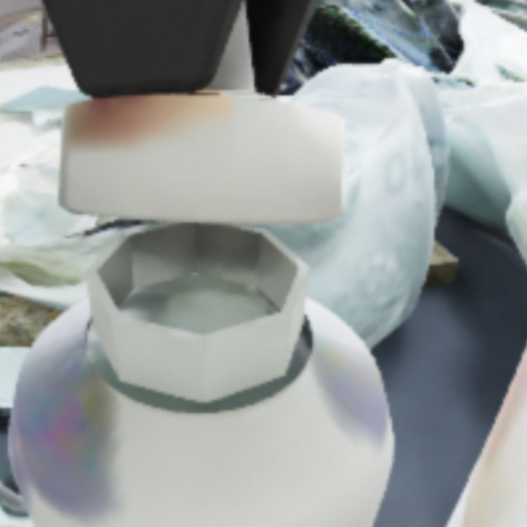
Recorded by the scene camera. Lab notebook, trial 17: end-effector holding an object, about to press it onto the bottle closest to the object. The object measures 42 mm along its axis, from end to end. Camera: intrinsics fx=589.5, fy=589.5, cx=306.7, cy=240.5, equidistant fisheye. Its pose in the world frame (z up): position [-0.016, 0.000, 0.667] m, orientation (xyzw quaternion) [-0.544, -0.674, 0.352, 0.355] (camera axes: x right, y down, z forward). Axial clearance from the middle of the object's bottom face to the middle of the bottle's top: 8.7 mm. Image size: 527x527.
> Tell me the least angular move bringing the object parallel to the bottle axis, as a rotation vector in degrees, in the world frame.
[-6, 24, 0]

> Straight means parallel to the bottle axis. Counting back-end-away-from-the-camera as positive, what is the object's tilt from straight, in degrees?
25.1 degrees

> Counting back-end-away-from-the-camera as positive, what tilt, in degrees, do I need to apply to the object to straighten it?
-25.1 degrees

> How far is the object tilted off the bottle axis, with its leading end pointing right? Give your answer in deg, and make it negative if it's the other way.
-1.8

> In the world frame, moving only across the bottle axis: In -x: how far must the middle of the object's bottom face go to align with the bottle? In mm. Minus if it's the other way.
+0.1

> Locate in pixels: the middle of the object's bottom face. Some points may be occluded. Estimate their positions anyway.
x=199, y=214

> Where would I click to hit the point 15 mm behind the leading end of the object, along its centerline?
x=204, y=100

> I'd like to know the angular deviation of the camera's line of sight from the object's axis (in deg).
87.1°

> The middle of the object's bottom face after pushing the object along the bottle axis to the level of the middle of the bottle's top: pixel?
x=199, y=269

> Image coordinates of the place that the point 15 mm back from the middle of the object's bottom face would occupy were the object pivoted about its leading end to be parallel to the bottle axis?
x=201, y=104
